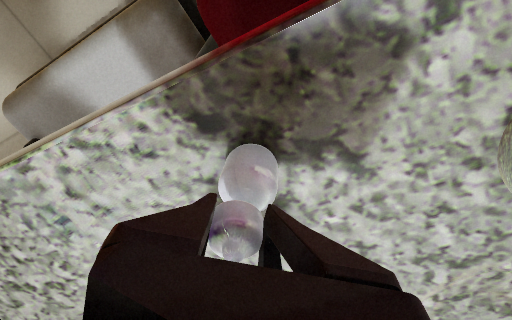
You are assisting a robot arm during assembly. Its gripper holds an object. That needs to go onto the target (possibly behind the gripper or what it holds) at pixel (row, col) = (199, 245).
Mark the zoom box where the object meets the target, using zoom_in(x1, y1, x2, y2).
zoom_in(150, 160, 310, 320)
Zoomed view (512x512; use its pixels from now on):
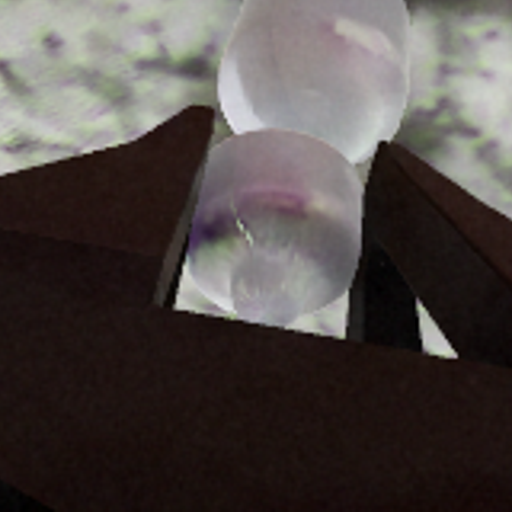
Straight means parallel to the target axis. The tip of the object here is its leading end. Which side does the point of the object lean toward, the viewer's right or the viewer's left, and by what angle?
The viewer's left, 5°
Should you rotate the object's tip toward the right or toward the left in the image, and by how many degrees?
Toward the right, 5°
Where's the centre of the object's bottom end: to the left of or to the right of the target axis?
Left
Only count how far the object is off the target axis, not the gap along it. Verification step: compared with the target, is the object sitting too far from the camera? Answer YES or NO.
NO
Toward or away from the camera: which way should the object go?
Away from the camera
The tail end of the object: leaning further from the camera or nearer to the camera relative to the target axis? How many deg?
0°
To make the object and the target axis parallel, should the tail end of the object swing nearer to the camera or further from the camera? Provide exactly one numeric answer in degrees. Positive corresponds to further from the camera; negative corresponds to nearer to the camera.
0
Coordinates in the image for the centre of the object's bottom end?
[277, 190]
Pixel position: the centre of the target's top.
[304, 127]
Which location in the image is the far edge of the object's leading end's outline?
[265, 251]
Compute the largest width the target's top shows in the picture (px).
113 px
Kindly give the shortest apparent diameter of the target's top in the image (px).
87 px
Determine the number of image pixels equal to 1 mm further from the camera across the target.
5.2
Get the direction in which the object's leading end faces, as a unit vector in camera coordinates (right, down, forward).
[0.02, -0.57, 0.82]
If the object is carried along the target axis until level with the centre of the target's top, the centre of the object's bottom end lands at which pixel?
[299, 88]
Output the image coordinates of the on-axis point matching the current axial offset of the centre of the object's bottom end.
[284, 232]
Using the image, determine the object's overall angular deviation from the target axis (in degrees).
5°
